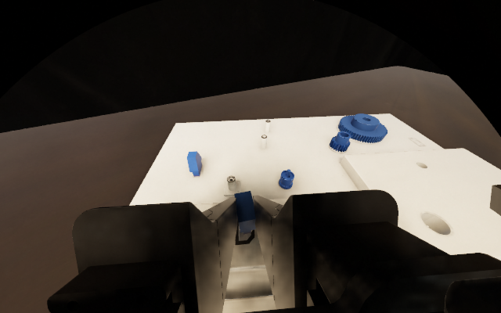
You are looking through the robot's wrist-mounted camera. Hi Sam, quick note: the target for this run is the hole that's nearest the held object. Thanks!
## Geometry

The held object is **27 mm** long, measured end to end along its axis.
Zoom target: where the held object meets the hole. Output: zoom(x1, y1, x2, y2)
zoom(180, 160, 280, 260)
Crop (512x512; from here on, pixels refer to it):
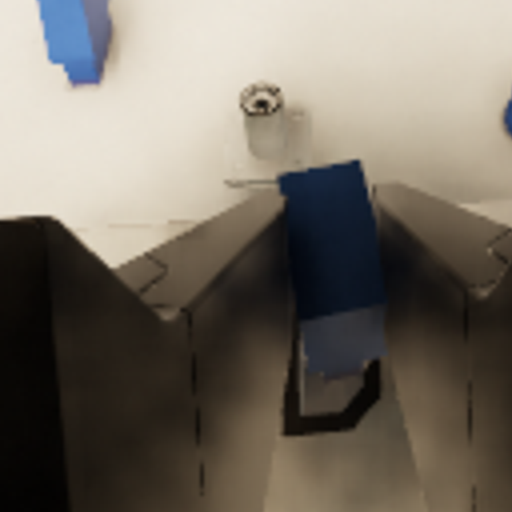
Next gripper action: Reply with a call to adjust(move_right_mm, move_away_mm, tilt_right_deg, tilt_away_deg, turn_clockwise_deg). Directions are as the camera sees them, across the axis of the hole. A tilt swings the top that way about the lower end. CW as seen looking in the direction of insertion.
adjust(-2.0, -1.5, 0, -1, 0)
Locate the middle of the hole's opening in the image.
[330, 349]
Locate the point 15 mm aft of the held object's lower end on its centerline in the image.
[335, 276]
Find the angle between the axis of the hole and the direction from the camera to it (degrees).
20
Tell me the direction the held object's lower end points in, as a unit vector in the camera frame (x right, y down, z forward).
[0.02, 0.73, 0.68]
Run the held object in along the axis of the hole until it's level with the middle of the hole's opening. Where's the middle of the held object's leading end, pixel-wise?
[341, 337]
